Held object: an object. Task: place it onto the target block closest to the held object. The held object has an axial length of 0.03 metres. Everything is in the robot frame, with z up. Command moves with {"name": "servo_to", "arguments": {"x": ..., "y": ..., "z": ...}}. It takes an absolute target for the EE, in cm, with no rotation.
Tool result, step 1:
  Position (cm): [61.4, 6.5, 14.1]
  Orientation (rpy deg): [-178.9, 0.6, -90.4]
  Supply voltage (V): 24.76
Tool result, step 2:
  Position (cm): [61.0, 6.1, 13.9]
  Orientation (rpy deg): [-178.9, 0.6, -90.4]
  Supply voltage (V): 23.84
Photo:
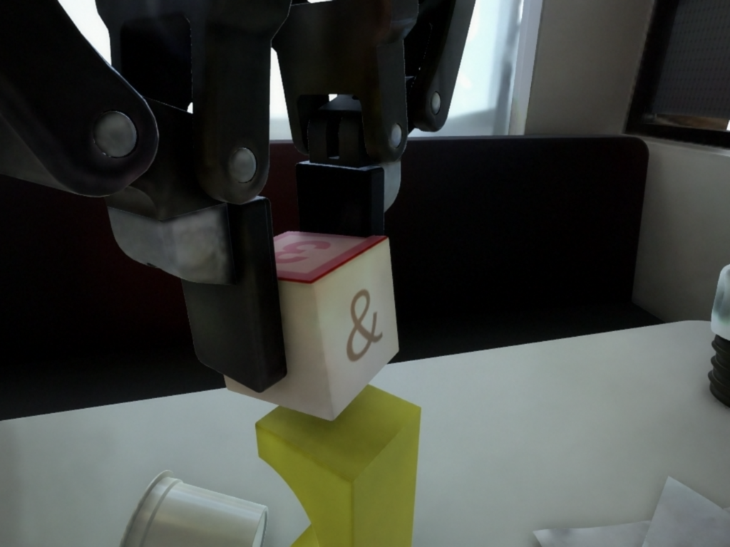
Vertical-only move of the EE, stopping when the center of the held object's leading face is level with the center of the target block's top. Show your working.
Now at [61.0, 6.1, 13.9]
Move by [0.0, 0.0, -0.9]
x: 61.0 + 0.0 = 61.0
y: 6.1 + 0.0 = 6.1
z: 13.9 - 0.9 = 13.0
Answer: {"name": "servo_to", "arguments": {"x": 61.0, "y": 6.1, "z": 13.0}}
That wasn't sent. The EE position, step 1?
[61.4, 6.5, 14.1]
